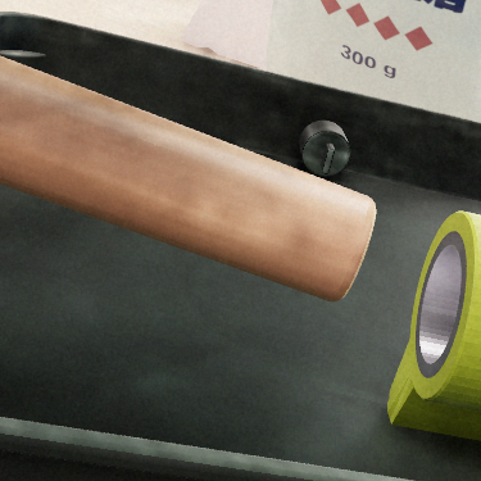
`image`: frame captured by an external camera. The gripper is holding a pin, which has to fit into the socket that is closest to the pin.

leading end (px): (358, 252)
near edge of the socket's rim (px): (457, 308)
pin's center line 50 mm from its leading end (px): (138, 171)
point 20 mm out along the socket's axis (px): (349, 284)
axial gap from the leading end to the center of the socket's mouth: 19 mm
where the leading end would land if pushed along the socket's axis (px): (440, 270)
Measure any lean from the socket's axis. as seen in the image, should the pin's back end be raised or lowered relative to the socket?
it should be lowered.
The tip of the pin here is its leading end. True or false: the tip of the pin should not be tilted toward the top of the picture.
False
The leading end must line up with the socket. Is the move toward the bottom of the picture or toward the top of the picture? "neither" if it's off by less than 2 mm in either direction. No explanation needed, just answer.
down
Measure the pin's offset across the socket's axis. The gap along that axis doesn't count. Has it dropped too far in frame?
No
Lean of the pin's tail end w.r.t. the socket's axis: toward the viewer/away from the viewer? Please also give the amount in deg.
away, 2.8°
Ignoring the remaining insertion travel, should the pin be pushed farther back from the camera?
No.
